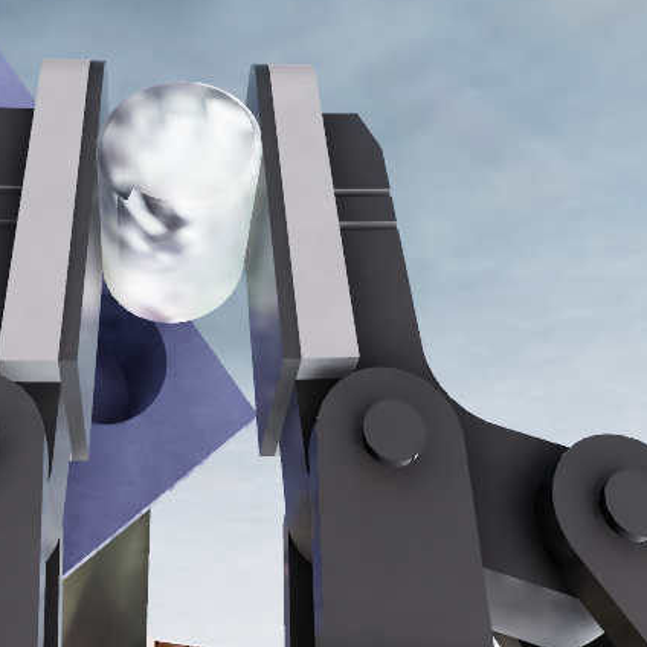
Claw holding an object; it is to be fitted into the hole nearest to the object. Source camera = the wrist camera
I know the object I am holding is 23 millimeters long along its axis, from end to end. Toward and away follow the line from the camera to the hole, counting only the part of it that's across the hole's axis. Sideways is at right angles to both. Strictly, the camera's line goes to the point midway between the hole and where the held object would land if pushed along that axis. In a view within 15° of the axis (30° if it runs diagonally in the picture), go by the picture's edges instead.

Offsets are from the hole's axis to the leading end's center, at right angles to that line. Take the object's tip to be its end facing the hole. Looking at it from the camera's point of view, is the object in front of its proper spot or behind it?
behind

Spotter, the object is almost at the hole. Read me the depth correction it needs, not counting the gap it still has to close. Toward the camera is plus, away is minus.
+2 mm

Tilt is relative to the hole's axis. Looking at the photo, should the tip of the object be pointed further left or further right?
It should be pointed further left.

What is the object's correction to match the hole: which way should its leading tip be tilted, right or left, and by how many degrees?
Left, 18.9 degrees
